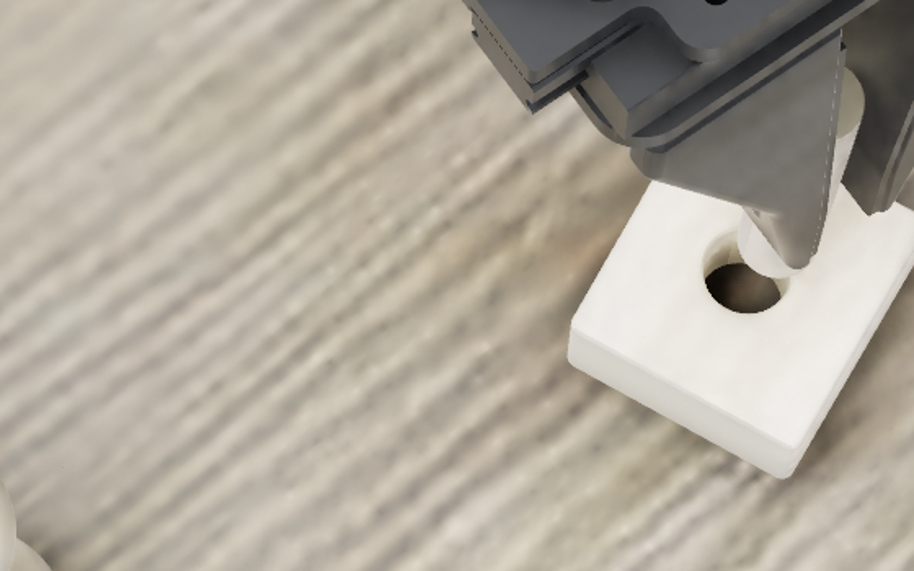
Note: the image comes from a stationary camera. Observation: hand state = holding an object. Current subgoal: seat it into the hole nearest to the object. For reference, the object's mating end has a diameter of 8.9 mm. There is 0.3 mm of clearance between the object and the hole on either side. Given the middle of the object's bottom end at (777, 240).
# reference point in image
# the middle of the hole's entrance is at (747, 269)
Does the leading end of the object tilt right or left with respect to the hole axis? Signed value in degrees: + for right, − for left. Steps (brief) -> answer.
Leading end at (777, 240)
10 mm back along its center line: (784, 213)
If it were straight, that would be at (784, 214)
The difference has a component of 0.1 px right
At about 9.5 px/mm, that's 0.1 / 9.5 = 0.0 mm
Its rear end leans asin(0.0 / 10) = 0° that way
So: 0
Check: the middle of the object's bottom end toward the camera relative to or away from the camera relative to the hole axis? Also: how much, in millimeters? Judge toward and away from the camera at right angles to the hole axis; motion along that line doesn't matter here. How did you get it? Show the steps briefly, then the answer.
Leading end at (777, 240), hole at (747, 269)
Gap along the axis ≈ 8.5 mm
Pushed straight in, it lands at (772, 261)
Its miss has a component of 13.2 px away from the camera
Scale that way ≈ 8.84 px/mm
Offset = 13.2 / 8.84 = 1.5 mm
So: Away, 1.5 mm
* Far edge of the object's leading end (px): (787, 202)
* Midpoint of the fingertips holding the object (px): (803, 194)
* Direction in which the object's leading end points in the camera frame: [-0.07, 0.30, 0.95]
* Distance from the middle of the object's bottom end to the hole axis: 2.8 mm
